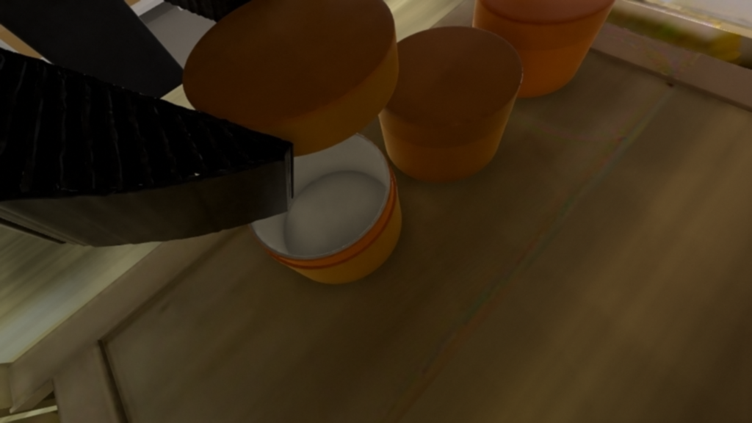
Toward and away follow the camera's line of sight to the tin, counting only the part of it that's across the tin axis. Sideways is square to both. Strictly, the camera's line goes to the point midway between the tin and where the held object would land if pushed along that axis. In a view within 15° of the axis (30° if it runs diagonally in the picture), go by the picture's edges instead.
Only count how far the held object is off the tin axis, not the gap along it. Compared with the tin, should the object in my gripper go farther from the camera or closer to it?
It should go closer to the camera.
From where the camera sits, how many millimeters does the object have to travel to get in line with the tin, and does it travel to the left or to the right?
11.5 mm, to the left
